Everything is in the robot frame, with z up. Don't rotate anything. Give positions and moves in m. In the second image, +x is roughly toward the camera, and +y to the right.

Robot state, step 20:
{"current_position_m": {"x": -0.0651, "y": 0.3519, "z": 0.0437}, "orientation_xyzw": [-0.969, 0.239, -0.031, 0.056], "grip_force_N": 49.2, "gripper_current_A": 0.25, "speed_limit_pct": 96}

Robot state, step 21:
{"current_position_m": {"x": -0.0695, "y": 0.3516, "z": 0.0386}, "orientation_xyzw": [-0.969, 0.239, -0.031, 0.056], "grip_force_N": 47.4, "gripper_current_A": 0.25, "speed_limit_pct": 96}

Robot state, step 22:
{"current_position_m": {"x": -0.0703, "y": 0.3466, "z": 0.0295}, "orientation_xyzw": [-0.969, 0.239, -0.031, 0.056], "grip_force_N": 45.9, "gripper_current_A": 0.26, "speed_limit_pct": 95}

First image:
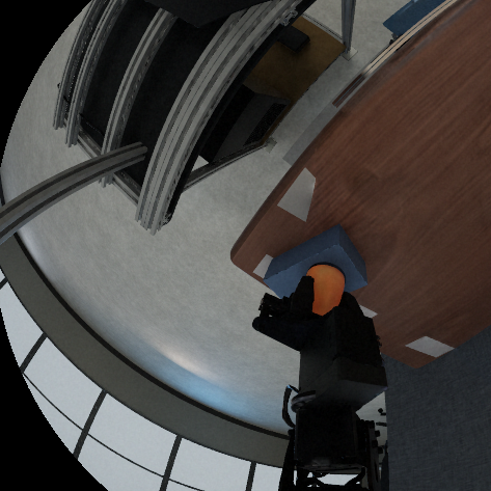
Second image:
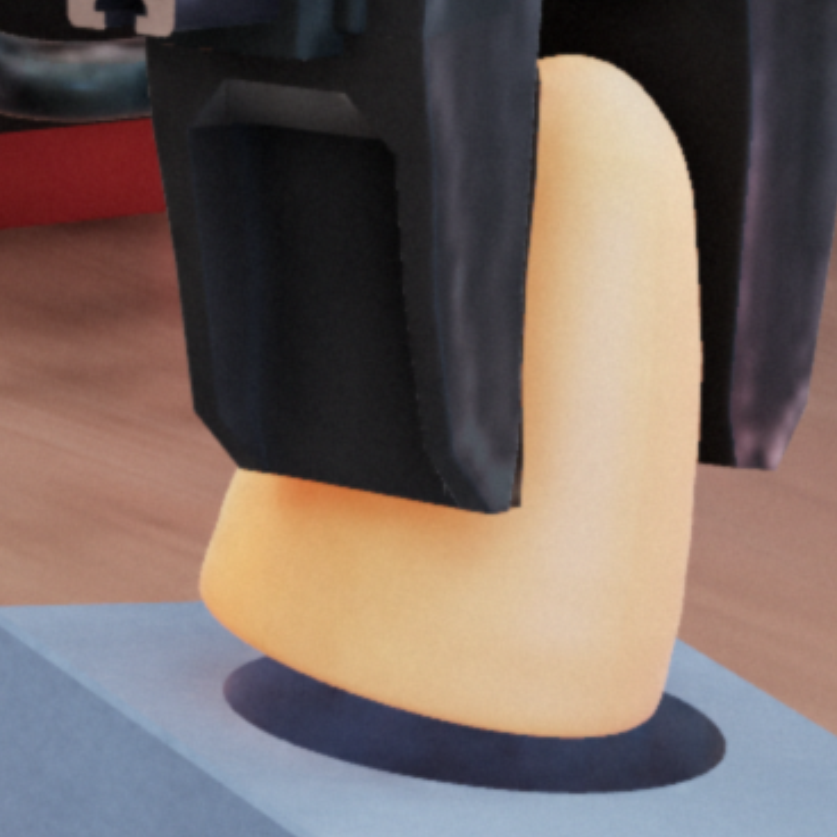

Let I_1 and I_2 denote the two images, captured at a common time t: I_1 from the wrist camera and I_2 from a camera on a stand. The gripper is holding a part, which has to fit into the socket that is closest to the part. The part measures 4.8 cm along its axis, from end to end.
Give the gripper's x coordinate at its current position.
-0.0703 m
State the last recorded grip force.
45.9 N
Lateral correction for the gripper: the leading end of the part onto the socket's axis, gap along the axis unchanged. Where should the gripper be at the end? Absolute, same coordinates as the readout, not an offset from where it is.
{"x": -0.0707, "y": 0.3509, "z": 0.0295}
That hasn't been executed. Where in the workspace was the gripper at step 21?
{"x": -0.0695, "y": 0.3516, "z": 0.0386}
